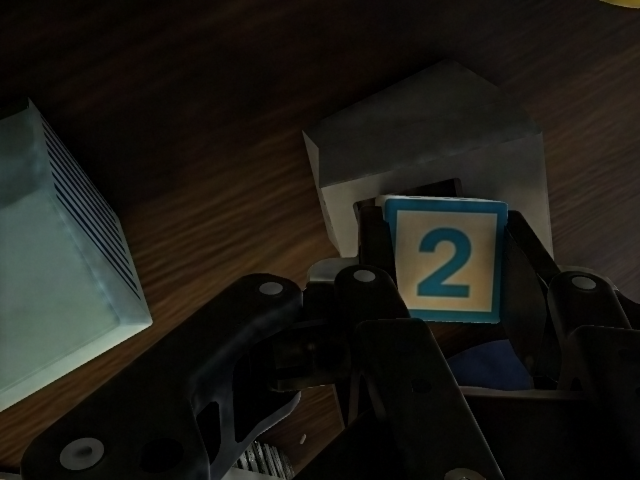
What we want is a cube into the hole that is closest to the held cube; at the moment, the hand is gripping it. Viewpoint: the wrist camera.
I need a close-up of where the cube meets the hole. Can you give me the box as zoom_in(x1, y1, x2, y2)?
zoom_in(290, 120, 560, 390)
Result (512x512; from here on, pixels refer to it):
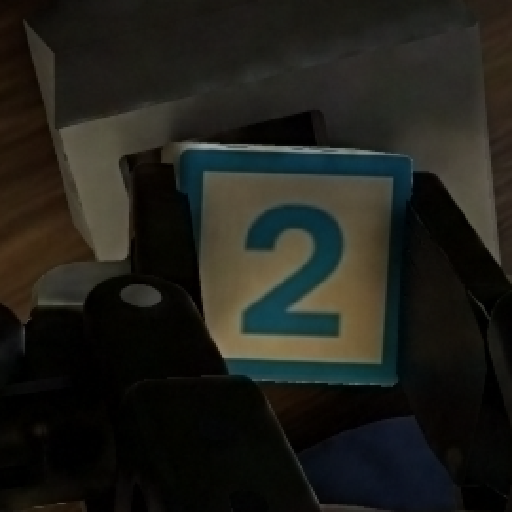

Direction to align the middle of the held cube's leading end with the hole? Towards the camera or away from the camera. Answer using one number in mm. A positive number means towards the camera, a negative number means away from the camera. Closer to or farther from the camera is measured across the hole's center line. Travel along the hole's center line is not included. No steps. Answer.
0.0

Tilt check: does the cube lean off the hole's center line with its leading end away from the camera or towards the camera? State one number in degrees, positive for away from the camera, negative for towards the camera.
25

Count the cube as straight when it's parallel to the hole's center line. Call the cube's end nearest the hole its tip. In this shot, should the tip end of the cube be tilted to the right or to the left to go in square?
It should be tilted to the right.

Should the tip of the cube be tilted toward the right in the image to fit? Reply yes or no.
yes

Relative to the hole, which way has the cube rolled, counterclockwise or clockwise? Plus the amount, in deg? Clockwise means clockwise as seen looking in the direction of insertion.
Clockwise, 17°

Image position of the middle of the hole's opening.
(238, 218)

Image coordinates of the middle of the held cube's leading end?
(255, 242)

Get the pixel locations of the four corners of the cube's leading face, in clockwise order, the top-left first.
(161, 141), (358, 148), (347, 342), (153, 335)

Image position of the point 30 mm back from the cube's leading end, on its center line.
(291, 268)

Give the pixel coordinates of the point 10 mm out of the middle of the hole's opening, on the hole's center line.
(247, 252)

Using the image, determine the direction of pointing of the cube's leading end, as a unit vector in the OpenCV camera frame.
[0.01, -0.10, 1.00]

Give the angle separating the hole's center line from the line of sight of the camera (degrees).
32°

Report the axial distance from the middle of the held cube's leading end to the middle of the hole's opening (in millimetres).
8.1 mm

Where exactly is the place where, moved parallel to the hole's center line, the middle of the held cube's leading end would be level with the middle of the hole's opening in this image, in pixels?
(247, 216)

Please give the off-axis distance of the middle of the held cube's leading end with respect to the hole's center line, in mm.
1.6 mm
